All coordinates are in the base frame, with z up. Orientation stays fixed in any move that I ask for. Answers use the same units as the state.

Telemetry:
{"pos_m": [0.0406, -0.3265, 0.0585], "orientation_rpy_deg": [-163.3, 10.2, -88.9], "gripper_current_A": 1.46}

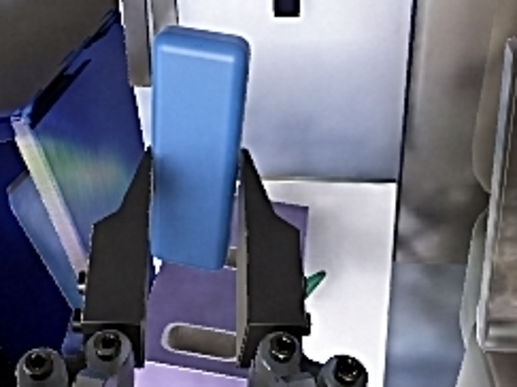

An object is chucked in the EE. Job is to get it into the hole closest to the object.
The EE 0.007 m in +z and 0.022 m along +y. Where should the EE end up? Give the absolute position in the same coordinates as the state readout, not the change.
[0.0406, -0.3045, 0.0655]
